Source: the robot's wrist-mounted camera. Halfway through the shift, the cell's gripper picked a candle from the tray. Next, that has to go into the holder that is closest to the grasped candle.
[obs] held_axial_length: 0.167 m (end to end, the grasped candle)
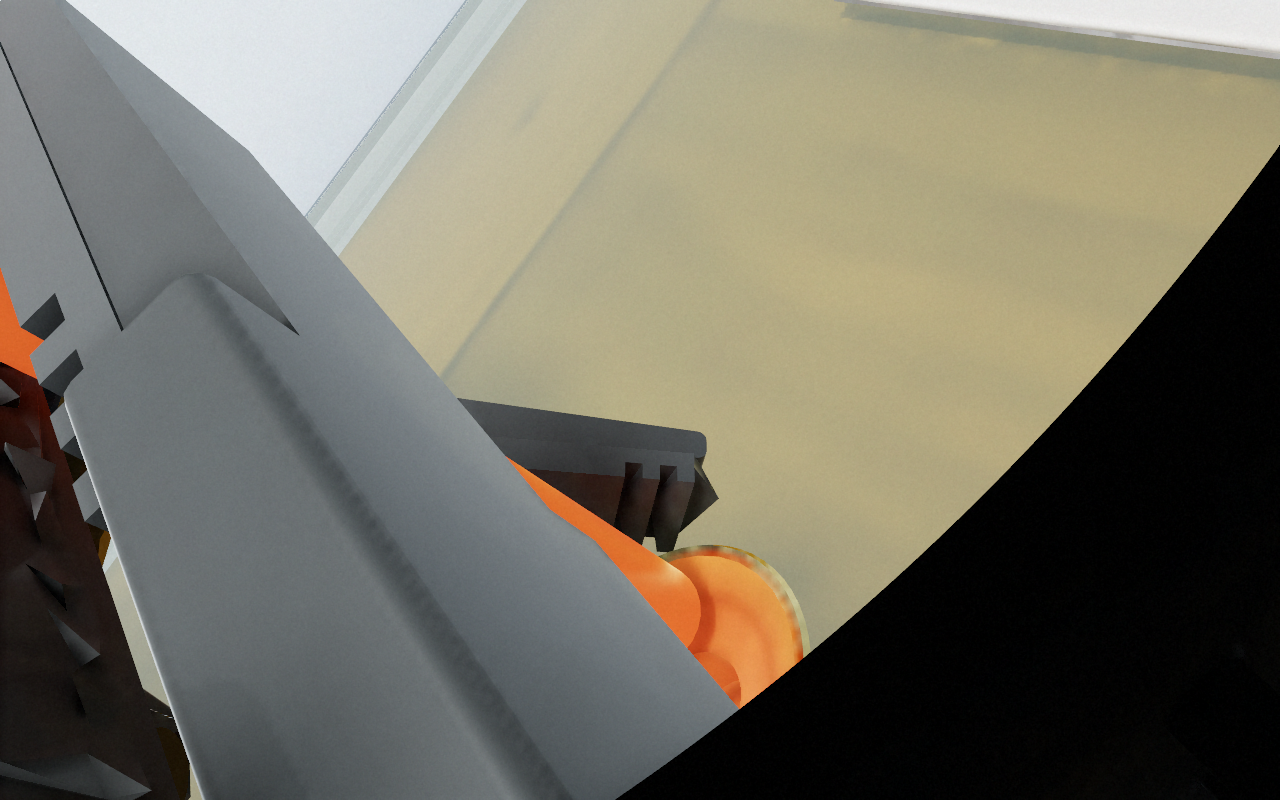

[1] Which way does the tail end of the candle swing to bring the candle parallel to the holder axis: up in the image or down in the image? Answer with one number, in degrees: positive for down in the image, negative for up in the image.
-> -1

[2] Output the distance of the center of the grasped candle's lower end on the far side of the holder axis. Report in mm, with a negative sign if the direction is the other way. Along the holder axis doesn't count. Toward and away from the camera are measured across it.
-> +5.1

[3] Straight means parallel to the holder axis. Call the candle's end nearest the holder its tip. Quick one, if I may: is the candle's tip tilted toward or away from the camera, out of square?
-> Away

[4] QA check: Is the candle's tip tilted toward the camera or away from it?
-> The tip is tilted 16° away from the camera.

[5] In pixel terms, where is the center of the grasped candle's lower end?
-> (656, 617)

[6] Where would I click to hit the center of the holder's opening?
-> (668, 690)

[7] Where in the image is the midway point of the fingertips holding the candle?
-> (2, 218)

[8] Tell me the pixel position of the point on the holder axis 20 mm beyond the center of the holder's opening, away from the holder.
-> (547, 624)

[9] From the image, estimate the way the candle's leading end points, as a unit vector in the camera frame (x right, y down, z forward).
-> [0.43, 0.38, 0.82]

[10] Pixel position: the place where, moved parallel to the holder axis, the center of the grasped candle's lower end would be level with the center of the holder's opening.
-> (666, 623)
